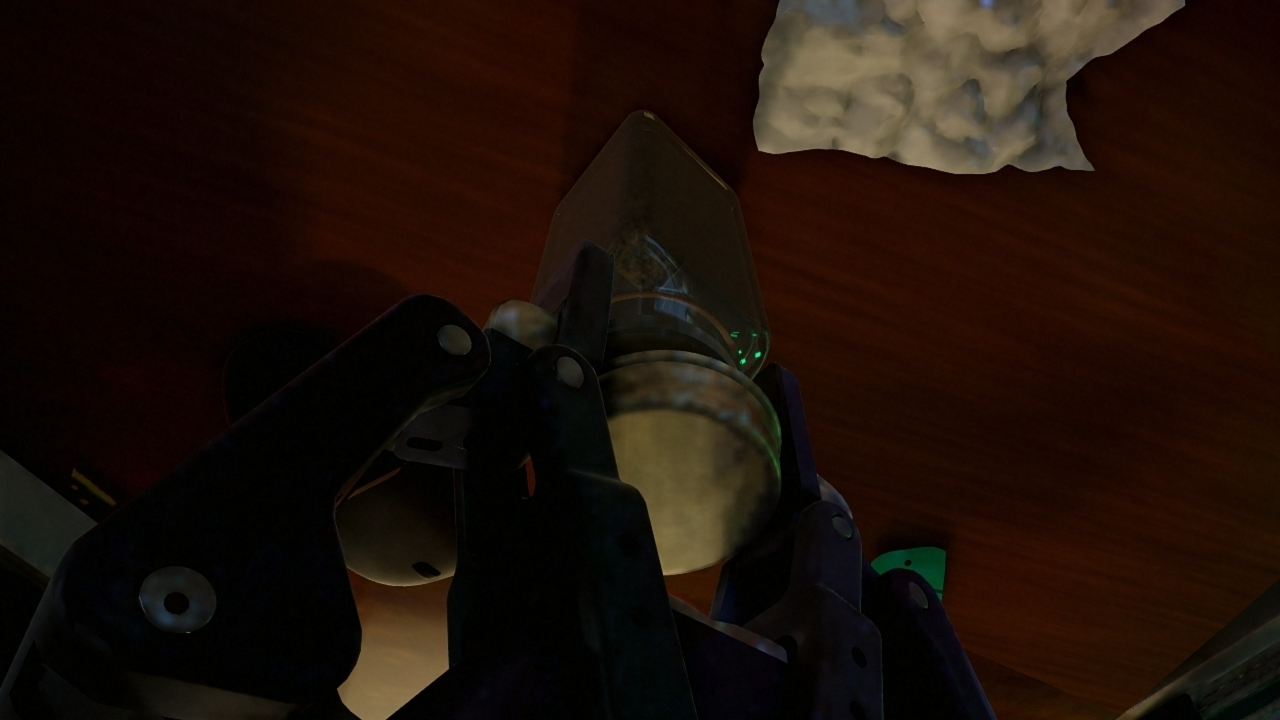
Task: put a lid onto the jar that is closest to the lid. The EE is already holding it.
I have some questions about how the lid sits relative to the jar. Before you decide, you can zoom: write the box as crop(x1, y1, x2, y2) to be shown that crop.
crop(370, 210, 840, 680)
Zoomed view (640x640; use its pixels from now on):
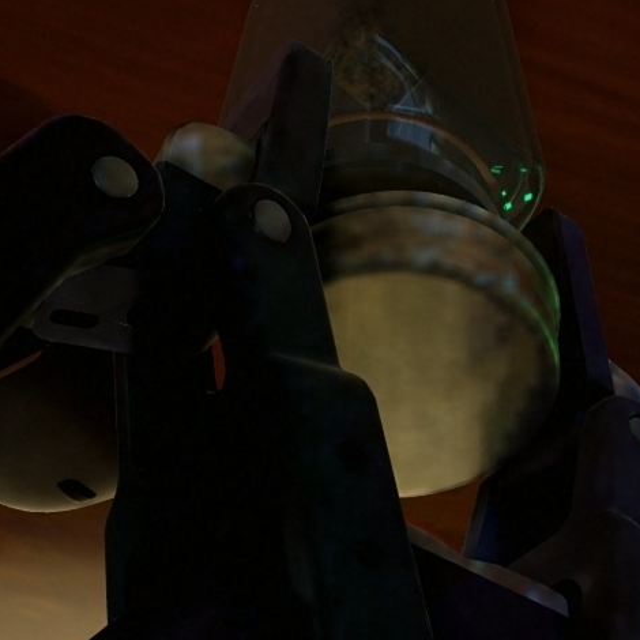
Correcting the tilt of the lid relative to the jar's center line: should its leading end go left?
Yes
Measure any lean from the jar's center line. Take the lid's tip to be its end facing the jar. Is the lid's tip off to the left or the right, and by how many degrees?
The right, 3°
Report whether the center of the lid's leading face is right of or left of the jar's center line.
Right
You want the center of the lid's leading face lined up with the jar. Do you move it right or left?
Left
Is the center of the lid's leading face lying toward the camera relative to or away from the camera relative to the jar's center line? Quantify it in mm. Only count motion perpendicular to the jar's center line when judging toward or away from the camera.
2 mm away
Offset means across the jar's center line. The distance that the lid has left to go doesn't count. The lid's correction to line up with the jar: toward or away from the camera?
Toward
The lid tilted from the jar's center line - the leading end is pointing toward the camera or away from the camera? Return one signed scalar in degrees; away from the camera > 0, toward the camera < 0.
-5
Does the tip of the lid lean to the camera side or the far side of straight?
It leans to the camera side, by 5°.
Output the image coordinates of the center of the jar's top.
(367, 294)
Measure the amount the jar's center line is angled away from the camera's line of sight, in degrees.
39
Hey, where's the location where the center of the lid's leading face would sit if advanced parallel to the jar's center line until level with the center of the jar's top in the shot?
(393, 303)
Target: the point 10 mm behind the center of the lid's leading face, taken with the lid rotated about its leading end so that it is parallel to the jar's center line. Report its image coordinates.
(399, 377)
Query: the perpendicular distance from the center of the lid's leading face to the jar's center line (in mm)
4
